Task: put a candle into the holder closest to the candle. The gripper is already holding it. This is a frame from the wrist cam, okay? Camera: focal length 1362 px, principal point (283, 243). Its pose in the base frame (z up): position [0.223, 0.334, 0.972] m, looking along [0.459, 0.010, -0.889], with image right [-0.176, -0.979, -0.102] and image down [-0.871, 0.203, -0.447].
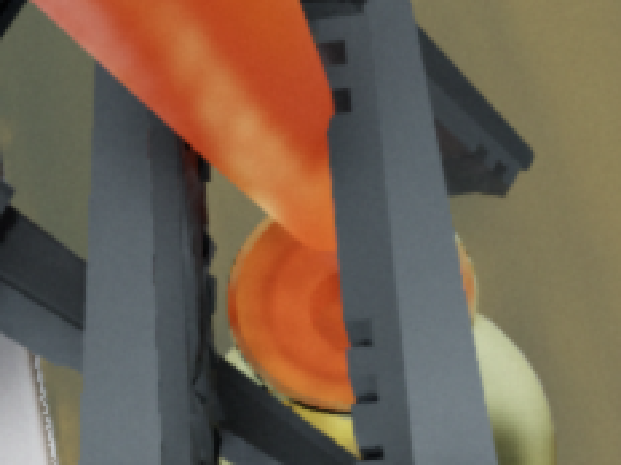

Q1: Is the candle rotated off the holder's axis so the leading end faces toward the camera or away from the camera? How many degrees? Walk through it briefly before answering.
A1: If it were straight, the candle would be seen about 28° from end-on
It's seen about 6° from end-on
Its top leans 28 - 6 = 22° toward the camera, so its leading end points away from the camera
Answer: Away, 22°
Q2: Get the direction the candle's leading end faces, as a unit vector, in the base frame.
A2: [0.38, -0.07, -0.92]
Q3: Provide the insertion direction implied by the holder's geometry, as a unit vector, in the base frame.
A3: [0.00, 0.00, -1.00]
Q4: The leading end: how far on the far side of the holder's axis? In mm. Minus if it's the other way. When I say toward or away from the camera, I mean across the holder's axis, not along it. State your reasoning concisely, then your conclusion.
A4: Leading end at (326, 210), holder at (350, 293)
Gap along the axis ≈ 4.5 mm
Pushed straight in, it lands at (329, 225)
Its miss has a component of 70.4 px away from the camera
Scale that way ≈ 6.36 px/mm
Offset = 70.4 / 6.36 = 11.1 mm
Answer: 11.1
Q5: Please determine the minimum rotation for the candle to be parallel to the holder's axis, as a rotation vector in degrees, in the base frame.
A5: [4, 23, 0]
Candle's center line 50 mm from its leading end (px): (298, 167)
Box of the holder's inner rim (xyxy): [240, 196, 461, 397]
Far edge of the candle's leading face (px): (320, 169)
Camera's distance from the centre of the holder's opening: 19.0 cm
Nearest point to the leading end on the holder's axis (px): (348, 279)
